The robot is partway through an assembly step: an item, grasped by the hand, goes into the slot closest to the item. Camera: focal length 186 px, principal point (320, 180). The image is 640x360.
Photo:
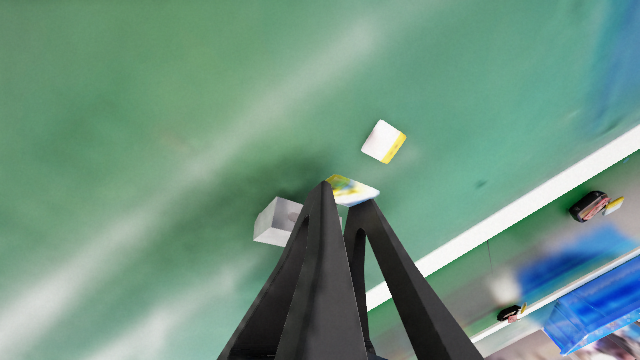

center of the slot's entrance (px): (308, 221)
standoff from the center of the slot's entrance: 20.5 mm

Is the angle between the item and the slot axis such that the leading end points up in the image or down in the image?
up
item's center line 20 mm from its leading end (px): (356, 185)
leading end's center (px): (331, 199)
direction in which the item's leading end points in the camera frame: [-0.49, 0.37, 0.79]
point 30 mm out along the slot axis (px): (341, 202)

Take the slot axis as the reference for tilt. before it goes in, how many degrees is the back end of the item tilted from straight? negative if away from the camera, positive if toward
+5°

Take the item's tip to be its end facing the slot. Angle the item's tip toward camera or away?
toward

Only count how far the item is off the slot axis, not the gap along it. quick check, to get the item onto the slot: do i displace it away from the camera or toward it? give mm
toward the camera, 4.6 mm

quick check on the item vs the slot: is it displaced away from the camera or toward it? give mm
away from the camera, 4.6 mm
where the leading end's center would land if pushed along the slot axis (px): (311, 211)
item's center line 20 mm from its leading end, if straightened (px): (357, 182)
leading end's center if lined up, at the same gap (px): (329, 209)
